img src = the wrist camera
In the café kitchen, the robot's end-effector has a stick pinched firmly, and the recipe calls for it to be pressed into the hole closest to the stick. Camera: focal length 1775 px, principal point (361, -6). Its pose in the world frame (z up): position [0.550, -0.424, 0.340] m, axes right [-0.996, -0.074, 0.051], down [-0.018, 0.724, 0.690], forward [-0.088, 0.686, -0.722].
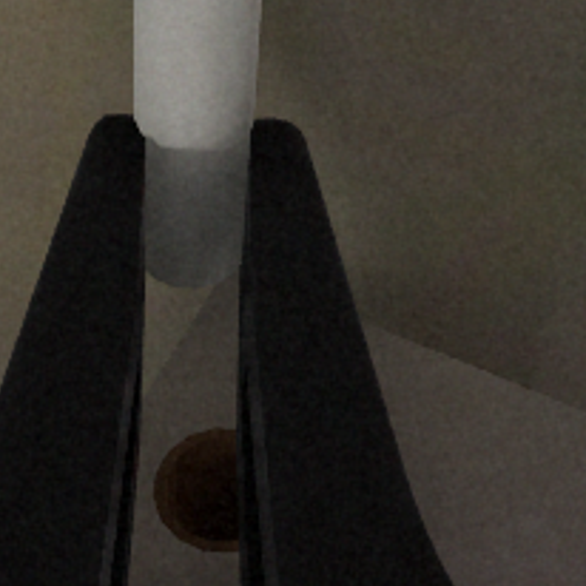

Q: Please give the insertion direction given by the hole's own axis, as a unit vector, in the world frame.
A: [0.00, 1.00, 0.00]
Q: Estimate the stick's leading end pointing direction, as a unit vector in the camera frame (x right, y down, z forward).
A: [-0.08, 0.72, 0.69]
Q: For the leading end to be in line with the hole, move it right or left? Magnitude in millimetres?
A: 3 mm right
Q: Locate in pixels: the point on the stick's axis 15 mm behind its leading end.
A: (194, 108)
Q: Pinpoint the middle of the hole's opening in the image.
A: (223, 488)
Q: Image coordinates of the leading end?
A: (190, 250)
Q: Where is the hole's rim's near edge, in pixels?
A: (222, 542)
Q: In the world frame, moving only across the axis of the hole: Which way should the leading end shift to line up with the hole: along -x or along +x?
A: -x
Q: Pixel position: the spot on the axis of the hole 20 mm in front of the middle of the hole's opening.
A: (229, 349)
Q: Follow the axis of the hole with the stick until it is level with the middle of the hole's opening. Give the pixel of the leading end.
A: (187, 488)
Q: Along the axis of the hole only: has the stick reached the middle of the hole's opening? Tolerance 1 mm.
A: No
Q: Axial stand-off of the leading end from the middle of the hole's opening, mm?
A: 32 mm
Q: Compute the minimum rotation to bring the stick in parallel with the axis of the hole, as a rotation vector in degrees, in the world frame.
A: [0, 0, 1]
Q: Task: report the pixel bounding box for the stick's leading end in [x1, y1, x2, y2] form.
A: [134, 207, 245, 295]
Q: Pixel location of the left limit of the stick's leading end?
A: (134, 248)
